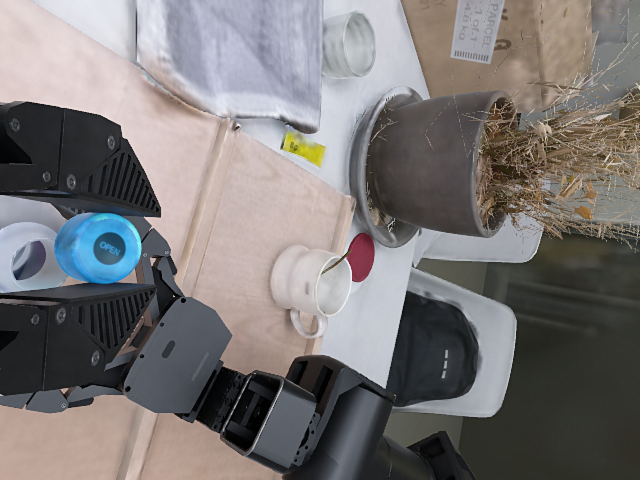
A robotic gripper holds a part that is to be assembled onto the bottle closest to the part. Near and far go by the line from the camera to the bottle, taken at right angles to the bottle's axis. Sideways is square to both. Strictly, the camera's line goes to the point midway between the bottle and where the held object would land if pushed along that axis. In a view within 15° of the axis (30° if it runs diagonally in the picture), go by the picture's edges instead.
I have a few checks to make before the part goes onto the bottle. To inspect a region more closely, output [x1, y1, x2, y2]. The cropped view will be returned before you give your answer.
[0, 160, 210, 370]
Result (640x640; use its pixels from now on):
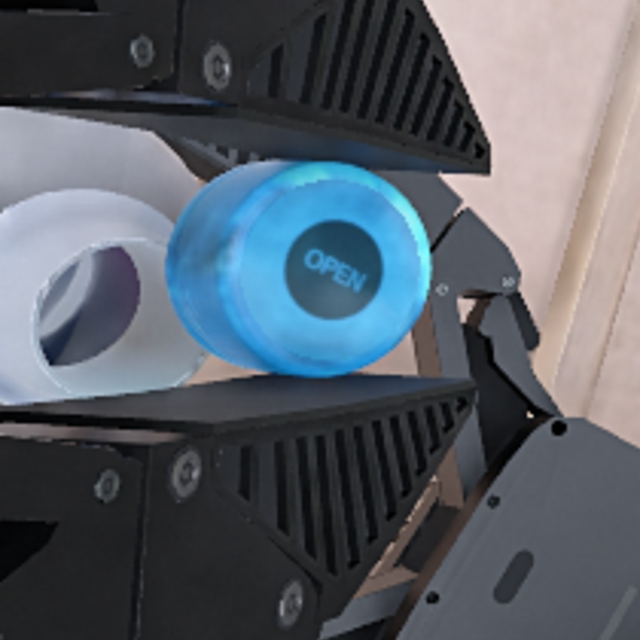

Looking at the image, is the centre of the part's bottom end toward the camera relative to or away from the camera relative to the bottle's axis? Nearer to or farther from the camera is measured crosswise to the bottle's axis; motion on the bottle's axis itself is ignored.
Away

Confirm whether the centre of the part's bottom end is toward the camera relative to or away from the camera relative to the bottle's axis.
Away

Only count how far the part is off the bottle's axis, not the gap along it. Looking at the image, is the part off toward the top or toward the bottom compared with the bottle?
It's off toward the top of the image.

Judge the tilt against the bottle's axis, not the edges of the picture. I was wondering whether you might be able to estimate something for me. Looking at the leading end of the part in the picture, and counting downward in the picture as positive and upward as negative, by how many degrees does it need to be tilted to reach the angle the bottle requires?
-5°

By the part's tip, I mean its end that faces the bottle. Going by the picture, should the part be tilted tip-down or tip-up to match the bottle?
tip-up
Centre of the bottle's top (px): (127, 321)
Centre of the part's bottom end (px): (277, 265)
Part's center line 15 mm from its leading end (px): (328, 269)
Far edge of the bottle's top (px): (214, 347)
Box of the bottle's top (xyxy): [23, 232, 220, 410]
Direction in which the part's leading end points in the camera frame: [-0.79, -0.02, 0.62]
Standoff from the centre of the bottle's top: 4 mm
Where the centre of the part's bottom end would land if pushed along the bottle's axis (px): (263, 261)
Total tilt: 6°
